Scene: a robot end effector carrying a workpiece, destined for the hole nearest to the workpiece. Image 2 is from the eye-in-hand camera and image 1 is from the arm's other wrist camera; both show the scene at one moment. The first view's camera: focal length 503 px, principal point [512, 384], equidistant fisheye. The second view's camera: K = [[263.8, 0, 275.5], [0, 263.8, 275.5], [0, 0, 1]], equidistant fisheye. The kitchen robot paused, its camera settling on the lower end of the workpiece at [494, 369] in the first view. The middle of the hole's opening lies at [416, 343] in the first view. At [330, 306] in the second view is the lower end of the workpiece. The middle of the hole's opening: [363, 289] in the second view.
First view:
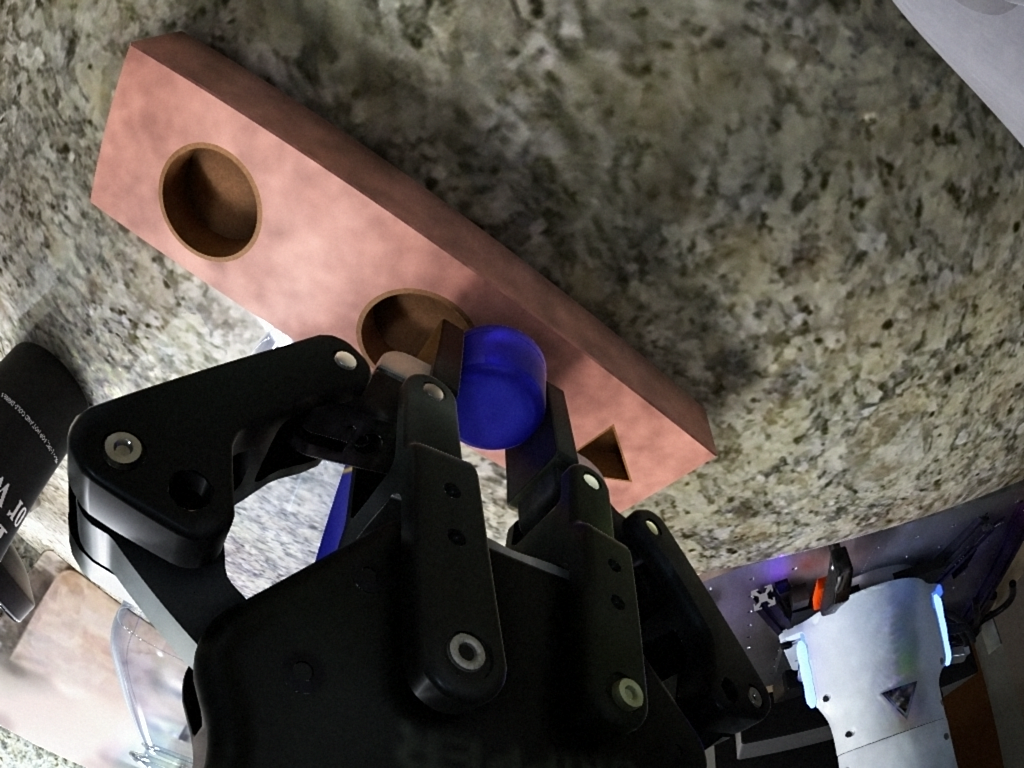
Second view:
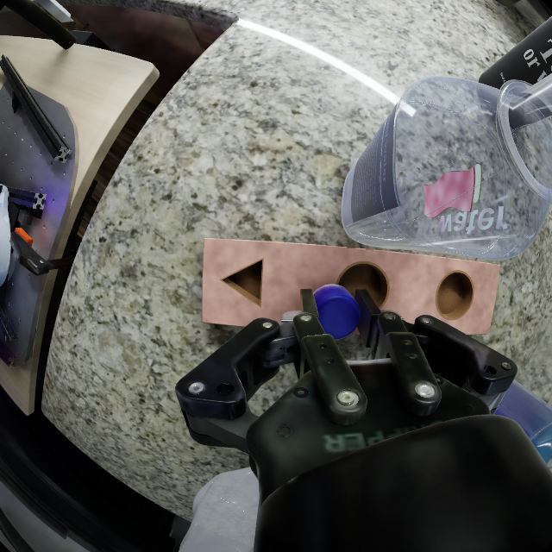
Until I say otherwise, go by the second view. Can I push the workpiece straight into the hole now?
No. Tilt the workpiece's rear end 2.8° left and 7.0° up in the image, pivoting on its leading end. Shift the workpiece 23.0 mm right and 10.2 mm up in the image. Then guide it straight in.
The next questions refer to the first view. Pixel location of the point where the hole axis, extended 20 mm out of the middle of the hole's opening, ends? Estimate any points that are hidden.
[401, 386]
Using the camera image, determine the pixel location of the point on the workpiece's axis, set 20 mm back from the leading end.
[489, 409]
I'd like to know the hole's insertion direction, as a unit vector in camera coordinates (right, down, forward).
[0.08, -0.66, 0.75]
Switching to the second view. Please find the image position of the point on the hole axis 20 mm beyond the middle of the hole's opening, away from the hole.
[371, 295]
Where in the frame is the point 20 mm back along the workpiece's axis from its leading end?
[336, 318]
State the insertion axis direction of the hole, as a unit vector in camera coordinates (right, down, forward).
[0.06, -0.13, 0.99]
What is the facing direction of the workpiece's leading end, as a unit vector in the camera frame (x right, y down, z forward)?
[0.01, -0.25, 0.97]
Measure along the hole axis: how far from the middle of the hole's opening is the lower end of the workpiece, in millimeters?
4.6 mm
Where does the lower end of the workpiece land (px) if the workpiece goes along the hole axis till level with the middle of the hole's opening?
[329, 304]
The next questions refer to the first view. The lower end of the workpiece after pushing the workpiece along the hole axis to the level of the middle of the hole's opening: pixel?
[496, 360]
